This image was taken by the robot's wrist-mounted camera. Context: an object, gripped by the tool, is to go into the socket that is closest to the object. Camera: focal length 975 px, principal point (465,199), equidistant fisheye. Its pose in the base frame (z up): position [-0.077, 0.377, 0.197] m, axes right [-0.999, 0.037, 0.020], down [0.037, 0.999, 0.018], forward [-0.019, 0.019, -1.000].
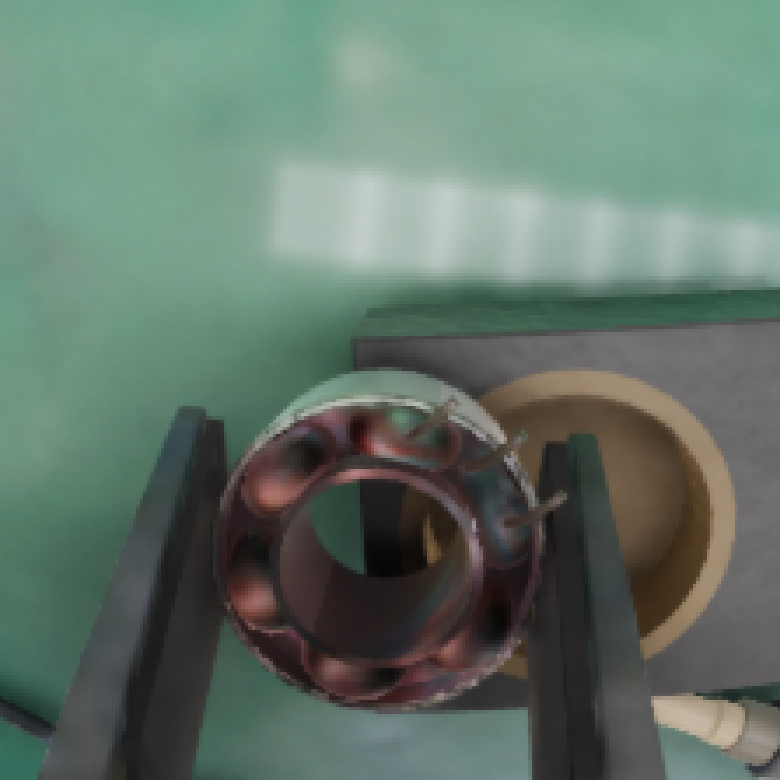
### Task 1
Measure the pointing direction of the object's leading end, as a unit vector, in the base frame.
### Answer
[0.03, 0.09, -1.00]
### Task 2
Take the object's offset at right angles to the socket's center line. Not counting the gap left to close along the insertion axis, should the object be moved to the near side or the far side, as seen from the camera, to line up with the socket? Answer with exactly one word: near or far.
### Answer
far
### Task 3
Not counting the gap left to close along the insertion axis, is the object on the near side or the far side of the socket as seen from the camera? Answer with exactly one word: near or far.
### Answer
near
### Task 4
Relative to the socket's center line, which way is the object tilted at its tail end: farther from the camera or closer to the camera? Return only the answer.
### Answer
Closer
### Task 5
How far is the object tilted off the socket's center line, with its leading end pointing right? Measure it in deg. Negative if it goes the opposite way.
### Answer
-2
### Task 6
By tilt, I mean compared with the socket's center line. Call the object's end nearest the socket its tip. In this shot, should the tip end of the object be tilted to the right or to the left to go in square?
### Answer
It should be tilted to the right.
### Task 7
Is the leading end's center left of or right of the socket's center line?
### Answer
Left
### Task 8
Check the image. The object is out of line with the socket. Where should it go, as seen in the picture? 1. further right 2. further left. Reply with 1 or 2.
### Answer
1
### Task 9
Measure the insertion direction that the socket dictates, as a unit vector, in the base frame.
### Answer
[0.00, 0.00, -1.00]
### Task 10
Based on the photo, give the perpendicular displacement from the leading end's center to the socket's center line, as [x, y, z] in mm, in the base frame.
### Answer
[-30.7, 8.3, 0.0]
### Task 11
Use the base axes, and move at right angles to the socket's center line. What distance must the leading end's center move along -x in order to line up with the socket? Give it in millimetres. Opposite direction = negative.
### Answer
30.7
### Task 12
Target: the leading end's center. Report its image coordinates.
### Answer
(385,504)
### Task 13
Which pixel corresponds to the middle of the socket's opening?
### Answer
(570,534)
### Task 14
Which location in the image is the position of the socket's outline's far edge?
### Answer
(580,660)
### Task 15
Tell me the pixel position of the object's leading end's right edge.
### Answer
(523,490)
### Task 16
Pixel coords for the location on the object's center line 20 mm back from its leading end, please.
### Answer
(381,536)
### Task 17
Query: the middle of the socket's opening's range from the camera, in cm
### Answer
16.9 cm
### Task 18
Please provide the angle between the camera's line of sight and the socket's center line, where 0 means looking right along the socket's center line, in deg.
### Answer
22
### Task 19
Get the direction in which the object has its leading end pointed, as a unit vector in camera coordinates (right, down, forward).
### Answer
[-0.04, 0.08, 1.00]
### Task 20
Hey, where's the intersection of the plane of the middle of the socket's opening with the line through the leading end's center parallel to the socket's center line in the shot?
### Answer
(387,497)
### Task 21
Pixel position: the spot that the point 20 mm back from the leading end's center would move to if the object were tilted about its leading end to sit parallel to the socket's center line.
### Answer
(377,548)
